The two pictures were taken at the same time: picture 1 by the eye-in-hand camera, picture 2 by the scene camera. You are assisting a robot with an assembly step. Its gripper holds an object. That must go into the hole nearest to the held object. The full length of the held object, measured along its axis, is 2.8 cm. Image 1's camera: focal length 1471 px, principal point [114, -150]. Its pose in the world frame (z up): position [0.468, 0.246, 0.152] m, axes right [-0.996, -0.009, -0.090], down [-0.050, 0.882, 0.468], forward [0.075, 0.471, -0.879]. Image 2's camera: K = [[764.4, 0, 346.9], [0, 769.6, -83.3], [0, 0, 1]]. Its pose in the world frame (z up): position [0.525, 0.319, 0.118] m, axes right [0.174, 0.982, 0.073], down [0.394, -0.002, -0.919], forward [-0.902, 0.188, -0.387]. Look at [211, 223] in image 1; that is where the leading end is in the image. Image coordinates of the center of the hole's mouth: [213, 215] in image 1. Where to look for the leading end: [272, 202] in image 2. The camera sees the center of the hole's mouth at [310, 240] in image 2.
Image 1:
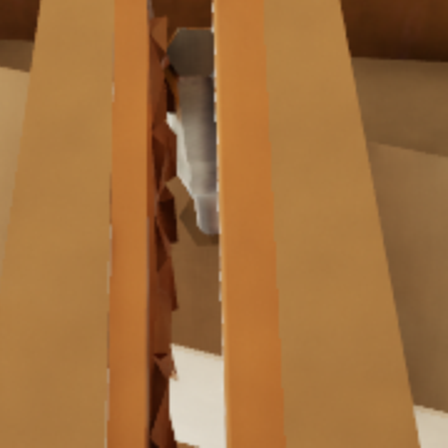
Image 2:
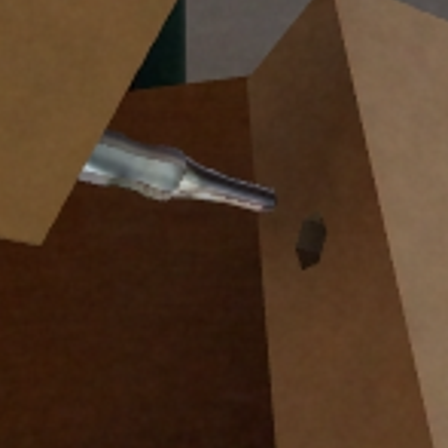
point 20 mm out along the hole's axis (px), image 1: [186, 112]
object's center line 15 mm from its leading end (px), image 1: [203, 141]
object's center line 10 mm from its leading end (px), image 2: [175, 176]
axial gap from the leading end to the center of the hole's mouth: 6.0 mm
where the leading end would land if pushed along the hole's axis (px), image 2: [324, 214]
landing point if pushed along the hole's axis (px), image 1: [218, 250]
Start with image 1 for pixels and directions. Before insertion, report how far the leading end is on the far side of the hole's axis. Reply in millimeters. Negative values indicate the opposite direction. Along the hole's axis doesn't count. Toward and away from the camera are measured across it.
-2.9
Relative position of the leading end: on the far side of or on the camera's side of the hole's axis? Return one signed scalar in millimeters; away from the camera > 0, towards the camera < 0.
-2.9
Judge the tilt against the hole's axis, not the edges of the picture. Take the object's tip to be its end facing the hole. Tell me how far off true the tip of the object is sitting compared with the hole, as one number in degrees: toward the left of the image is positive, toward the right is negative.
4°
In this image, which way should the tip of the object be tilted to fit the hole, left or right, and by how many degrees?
Right, 4 degrees
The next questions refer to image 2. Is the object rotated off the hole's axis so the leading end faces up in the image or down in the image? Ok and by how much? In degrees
1° down
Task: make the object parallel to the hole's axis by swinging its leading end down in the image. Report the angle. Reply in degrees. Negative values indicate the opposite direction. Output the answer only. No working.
-1
